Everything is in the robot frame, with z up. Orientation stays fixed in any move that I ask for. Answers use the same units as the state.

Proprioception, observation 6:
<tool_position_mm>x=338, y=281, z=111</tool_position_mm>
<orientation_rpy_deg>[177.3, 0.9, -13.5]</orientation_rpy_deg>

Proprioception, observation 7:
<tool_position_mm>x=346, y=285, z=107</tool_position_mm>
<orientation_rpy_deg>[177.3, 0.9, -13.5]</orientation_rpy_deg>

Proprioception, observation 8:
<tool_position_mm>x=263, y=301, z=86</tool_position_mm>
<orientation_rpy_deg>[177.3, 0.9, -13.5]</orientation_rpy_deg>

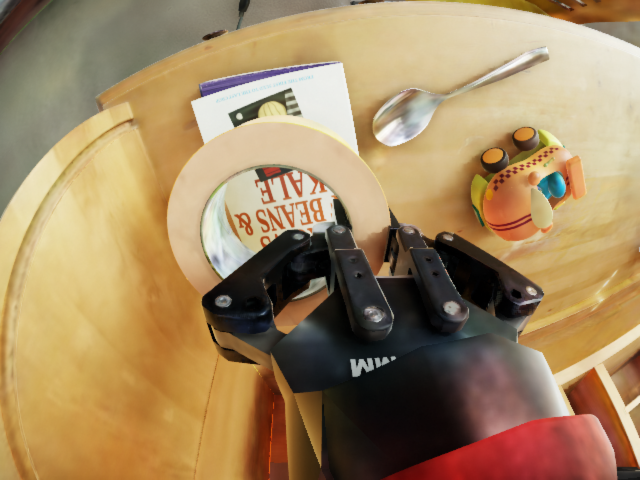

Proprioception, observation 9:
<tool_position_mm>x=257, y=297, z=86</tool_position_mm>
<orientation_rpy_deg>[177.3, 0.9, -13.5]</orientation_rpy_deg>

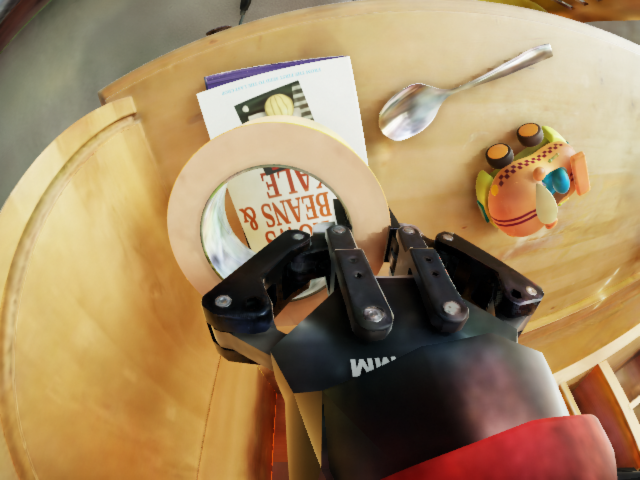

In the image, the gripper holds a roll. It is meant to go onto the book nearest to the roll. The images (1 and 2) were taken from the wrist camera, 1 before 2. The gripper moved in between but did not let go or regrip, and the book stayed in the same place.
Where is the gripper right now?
x=257, y=297, z=86
